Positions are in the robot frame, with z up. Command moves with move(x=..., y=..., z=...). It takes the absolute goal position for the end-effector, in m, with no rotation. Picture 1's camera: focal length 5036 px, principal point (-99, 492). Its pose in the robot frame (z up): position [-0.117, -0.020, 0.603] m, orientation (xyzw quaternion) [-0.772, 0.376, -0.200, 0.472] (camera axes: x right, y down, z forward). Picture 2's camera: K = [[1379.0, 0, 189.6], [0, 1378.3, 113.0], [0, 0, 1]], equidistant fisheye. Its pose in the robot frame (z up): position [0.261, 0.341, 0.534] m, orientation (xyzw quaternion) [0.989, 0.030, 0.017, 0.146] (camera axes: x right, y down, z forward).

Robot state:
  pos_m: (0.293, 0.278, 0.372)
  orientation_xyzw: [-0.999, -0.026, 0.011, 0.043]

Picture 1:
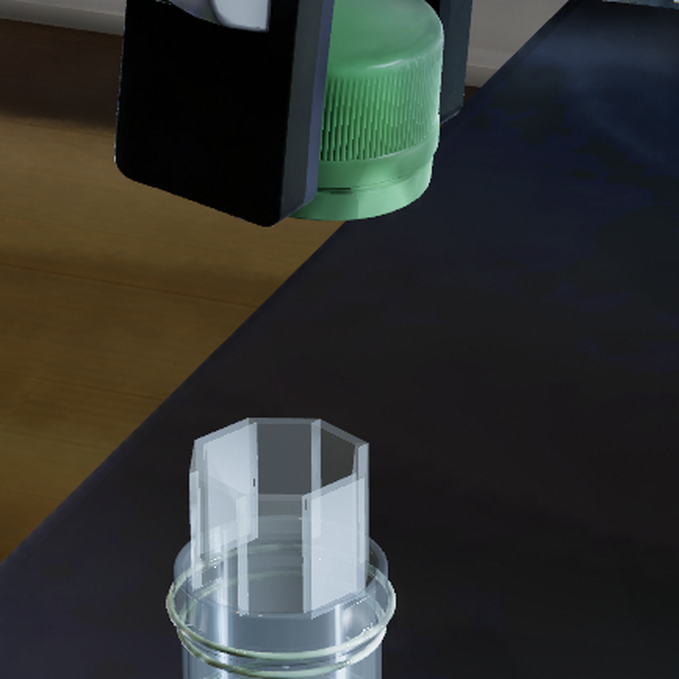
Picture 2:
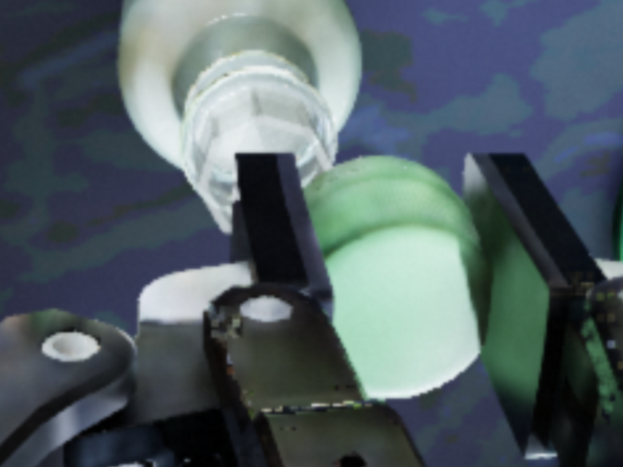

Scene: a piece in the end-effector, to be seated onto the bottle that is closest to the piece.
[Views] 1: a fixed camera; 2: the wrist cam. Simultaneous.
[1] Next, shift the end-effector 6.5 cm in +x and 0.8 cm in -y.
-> move(x=0.358, y=0.270, z=0.372)
